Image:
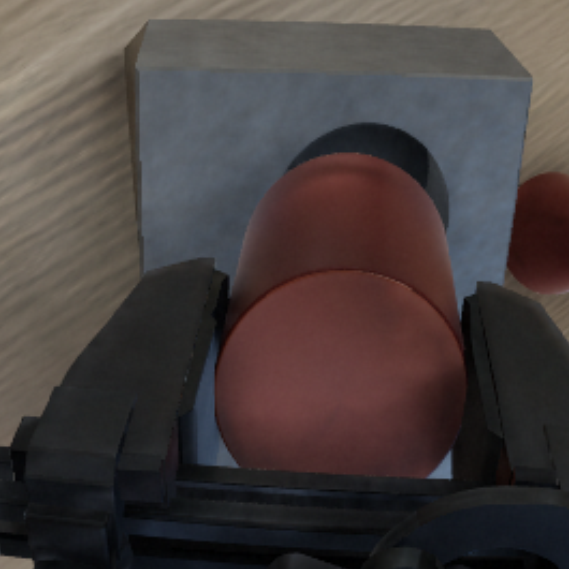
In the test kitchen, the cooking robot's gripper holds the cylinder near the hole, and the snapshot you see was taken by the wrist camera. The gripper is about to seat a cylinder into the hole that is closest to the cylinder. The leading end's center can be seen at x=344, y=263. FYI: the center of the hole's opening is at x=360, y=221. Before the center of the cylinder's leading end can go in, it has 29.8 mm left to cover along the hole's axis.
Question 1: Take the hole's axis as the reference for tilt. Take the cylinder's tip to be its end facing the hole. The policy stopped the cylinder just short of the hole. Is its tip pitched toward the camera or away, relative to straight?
Its tip is pitched away from the camera.
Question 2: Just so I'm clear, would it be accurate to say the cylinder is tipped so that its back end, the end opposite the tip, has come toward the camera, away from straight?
Yes
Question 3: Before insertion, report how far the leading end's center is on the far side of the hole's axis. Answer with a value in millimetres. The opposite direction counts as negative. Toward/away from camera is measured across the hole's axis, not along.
-8.2
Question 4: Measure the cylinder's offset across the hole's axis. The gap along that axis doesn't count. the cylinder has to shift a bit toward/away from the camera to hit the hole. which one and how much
away, 8.2 mm
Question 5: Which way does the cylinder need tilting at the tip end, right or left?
Left
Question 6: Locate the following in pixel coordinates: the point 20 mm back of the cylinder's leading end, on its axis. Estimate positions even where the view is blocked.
x=344, y=324
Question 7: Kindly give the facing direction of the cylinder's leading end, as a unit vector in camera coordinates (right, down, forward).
[-0.02, -0.44, 0.90]
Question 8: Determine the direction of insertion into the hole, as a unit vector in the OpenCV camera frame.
[-0.12, -0.45, 0.88]
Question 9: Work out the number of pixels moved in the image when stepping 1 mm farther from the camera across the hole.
4.4
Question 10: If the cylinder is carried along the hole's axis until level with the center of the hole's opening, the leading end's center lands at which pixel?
x=328, y=191
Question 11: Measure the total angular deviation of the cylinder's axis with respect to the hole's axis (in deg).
6
